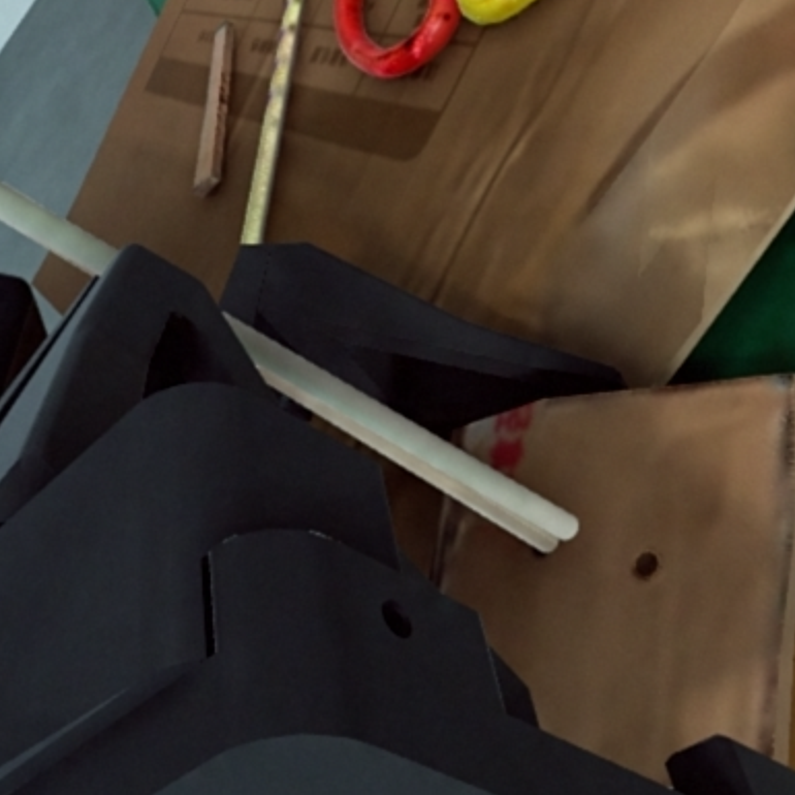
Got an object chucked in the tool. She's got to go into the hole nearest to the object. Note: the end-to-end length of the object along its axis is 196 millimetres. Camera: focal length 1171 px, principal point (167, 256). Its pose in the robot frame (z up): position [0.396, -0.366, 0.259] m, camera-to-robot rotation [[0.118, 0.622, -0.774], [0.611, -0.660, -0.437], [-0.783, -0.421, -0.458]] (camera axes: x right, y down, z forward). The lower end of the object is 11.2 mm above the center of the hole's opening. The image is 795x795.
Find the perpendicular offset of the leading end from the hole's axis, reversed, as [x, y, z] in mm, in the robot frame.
[7.2, 5.4, 0.0]
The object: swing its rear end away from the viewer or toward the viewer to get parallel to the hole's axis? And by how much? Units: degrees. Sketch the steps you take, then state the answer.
If it were straight, the object would be seen about 40° from end-on
It's seen about 43° from end-on
Its rear end leans 43 - 40 = 3° away from the viewer, so its leading end points toward the viewer
Answer: 3° toward
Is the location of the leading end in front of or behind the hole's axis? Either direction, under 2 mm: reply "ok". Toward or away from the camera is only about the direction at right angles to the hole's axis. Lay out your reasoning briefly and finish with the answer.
Leading end at (569, 528), hole at (646, 564)
Gap along the axis ≈ 11.2 mm
Pushed straight in, it lands at (607, 547)
Its miss has a component of 42.8 px away from the viewer
Scale that way ≈ 4.76 px/mm
Offset = 42.8 / 4.76 = 9.0 mm
Answer: Behind
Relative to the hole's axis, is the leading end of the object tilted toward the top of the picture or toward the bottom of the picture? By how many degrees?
2° down
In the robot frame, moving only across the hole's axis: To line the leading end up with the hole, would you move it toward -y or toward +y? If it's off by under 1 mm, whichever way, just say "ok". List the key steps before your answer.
Move toward the bottom of the picture ≈ -0.6 mm, along [0.54, -0.84, 0.00]
Move away from the viewer ≈ -9.0 mm, along [-0.84, -0.54, 0.00]
y: -0.6 × -0.84 + -9.0 × -0.54 = 5.4 mm
Answer: +y
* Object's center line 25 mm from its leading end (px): (476, 475)
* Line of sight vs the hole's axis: 37°
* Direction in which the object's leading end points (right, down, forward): [0.78, 0.47, 0.41]
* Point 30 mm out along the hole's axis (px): (540, 510)
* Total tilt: 4°
